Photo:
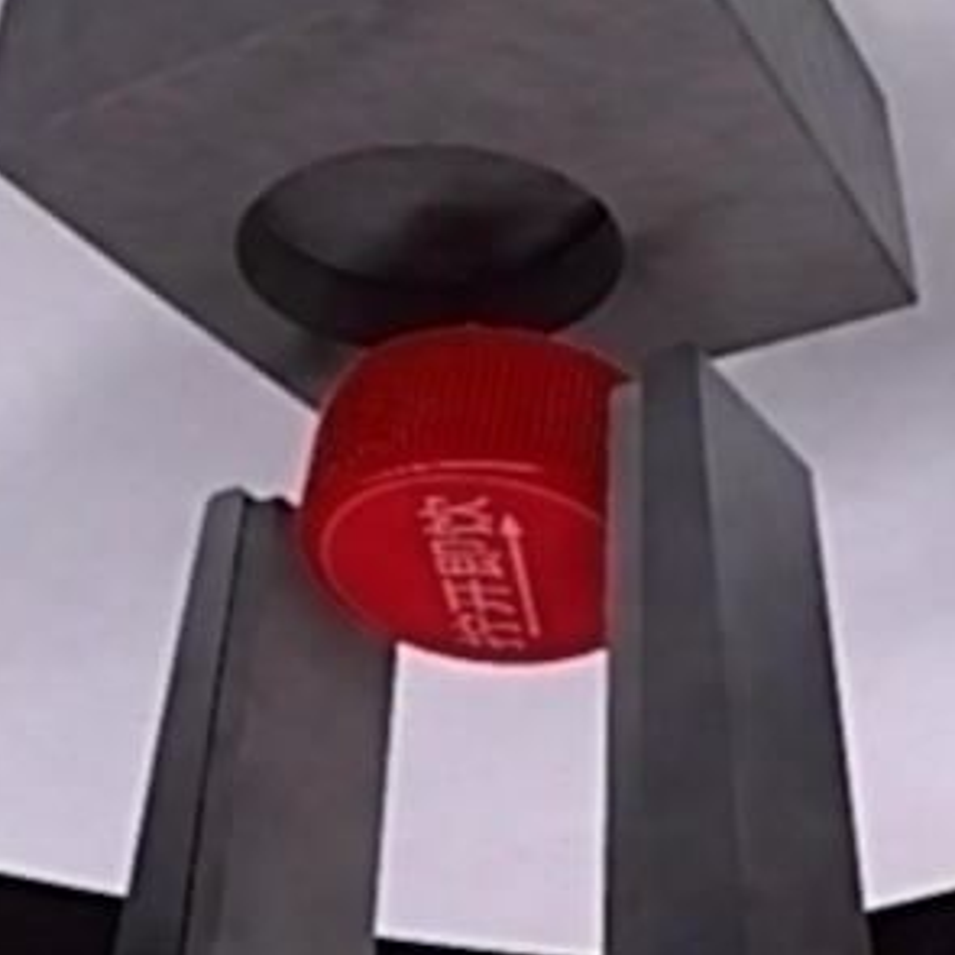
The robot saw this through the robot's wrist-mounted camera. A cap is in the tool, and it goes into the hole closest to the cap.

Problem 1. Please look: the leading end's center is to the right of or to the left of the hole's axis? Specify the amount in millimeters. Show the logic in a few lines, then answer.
Leading end at (501, 449), hole at (429, 260)
Gap along the axis ≈ 13.0 mm
Pushed straight in, it lands at (500, 312)
Its miss has a component of 71.7 px to the right
Scale that way ≈ 12.07 px/mm
Offset = 71.7 / 12.07 = 5.9 mm
Final answer: 5.9 mm right
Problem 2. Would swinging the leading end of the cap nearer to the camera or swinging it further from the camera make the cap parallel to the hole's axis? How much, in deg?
13 deg nearer
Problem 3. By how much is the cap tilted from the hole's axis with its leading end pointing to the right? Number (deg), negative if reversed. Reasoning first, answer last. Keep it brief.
Leading end at (501, 449)
10 mm back along its center line: (486, 548)
If it were straight, that would be at (502, 563)
The difference has a component of 16.9 px to the left
At about 12.91 px/mm, that's 16.9 / 12.91 = 1.3 mm
Its tail end leans asin(1.3 / 10) = 7° that way, so its leading end points to the right
Final answer: 7
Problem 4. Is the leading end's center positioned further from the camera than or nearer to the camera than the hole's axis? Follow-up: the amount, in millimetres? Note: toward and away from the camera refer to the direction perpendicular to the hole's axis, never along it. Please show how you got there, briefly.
Leading end at (501, 449), hole at (429, 260)
Gap along the axis ≈ 13.0 mm
Pushed straight in, it lands at (500, 312)
Its miss has a component of 50.8 px further from the camera
Scale that way ≈ 6.32 px/mm
Offset = 50.8 / 6.32 = 8.0 mm
Final answer: 8.0 mm further
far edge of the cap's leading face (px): (493, 554)
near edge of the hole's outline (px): (427, 143)
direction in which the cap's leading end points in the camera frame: [0.08, -0.64, 0.76]
